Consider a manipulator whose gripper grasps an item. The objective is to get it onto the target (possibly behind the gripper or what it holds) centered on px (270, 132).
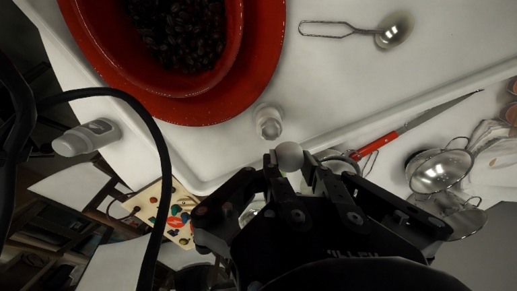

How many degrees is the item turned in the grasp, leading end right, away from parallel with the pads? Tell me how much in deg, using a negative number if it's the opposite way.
0

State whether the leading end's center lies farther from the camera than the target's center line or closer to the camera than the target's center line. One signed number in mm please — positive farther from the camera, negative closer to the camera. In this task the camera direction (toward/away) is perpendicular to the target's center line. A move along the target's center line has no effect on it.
15.4

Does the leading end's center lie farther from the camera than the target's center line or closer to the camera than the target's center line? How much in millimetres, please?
15.4 mm farther
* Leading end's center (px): (287, 153)
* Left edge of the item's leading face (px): (273, 156)
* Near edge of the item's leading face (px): (285, 141)
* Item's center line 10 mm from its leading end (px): (289, 159)
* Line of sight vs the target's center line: 23°
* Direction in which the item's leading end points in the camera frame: [0.03, -0.56, 0.83]

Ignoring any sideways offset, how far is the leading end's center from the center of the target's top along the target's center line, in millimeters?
Hard to tell from this far: roughly 28 to 48 mm. A closer look would help.
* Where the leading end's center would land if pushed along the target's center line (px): (283, 140)
